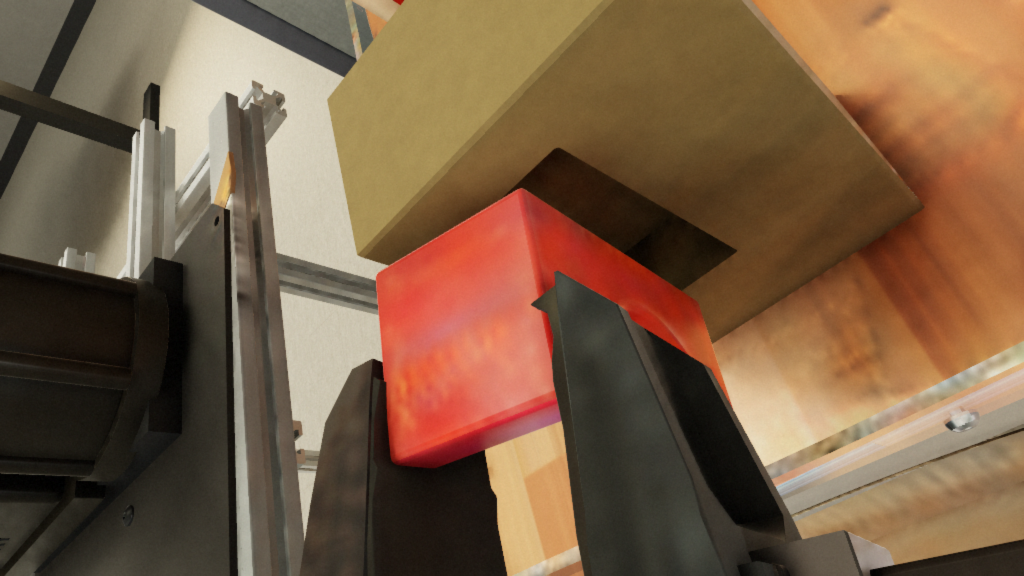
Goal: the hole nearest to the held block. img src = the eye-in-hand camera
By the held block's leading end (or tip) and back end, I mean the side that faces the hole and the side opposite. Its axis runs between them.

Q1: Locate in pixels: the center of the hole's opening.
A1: (604, 252)

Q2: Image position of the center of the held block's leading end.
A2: (557, 287)

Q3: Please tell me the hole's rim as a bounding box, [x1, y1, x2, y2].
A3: [440, 146, 738, 323]

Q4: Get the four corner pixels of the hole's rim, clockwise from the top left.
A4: (440, 255), (557, 146), (738, 250), (635, 323)

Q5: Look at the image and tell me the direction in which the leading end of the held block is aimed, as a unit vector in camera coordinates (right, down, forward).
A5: [-0.17, -0.88, 0.45]

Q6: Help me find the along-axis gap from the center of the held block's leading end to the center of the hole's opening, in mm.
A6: 10.9

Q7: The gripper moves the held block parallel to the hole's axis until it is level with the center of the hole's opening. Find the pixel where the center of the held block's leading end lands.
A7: (538, 240)

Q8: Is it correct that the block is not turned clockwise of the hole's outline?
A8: No

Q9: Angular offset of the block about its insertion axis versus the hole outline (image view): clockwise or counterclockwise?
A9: clockwise

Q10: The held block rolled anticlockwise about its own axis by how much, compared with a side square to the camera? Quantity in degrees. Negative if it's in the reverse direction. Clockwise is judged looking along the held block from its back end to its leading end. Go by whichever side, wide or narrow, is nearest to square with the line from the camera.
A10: 28

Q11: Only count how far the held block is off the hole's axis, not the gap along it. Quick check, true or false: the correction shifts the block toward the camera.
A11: False

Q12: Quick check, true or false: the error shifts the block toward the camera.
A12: True

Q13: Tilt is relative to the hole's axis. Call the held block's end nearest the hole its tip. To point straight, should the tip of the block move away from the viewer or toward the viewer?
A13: away

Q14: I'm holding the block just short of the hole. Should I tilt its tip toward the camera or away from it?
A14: Away from the camera.
